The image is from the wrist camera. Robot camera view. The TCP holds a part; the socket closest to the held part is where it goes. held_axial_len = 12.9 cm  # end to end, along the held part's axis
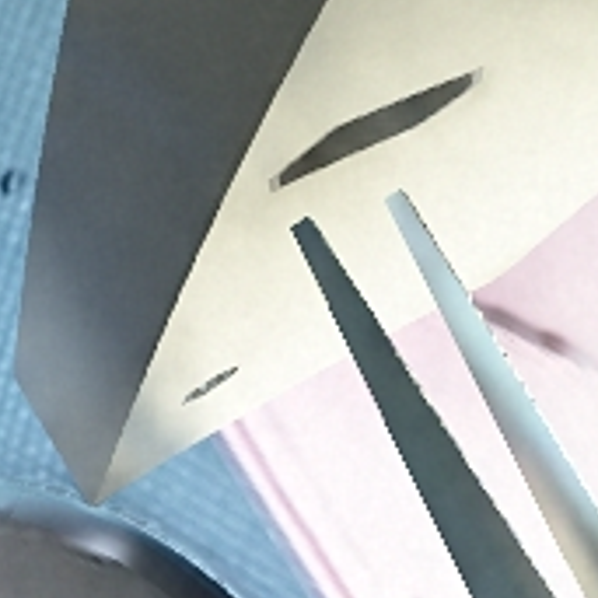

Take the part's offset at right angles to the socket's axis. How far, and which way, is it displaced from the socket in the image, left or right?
5 mm left
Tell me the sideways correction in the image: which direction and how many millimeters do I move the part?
Right, 5 mm
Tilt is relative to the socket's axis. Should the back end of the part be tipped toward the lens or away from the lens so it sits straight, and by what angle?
Away from the lens, 14.3°
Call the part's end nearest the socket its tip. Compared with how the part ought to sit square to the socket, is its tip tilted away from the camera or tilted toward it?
Away from the camera
